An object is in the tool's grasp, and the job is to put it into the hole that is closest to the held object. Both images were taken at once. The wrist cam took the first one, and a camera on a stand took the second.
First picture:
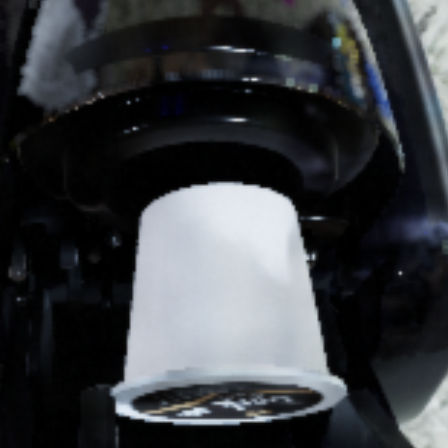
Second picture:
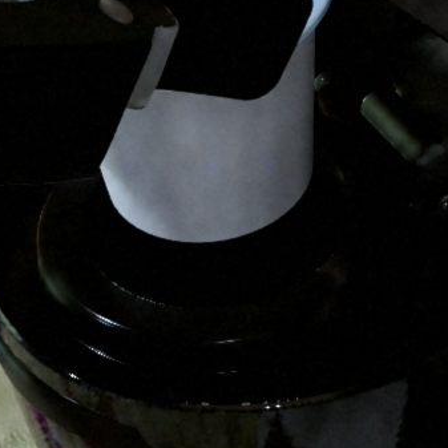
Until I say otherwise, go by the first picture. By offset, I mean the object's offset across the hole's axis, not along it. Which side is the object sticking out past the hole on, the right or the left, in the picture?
right
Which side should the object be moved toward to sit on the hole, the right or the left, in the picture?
left
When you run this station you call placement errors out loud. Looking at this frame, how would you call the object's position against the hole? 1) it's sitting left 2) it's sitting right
2
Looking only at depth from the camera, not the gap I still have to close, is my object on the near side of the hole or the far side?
It's on the far side.
